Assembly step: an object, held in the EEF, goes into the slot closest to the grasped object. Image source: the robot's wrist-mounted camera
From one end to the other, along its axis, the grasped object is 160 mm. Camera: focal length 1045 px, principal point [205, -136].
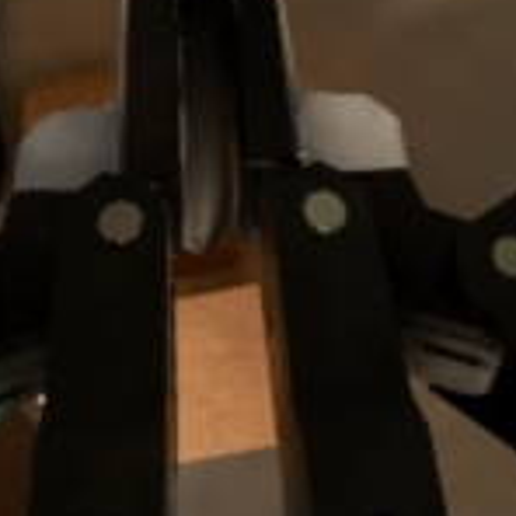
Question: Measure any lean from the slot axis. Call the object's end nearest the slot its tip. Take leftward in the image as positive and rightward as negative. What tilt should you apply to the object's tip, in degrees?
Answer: -12°

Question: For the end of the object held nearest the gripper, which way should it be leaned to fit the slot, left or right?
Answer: left
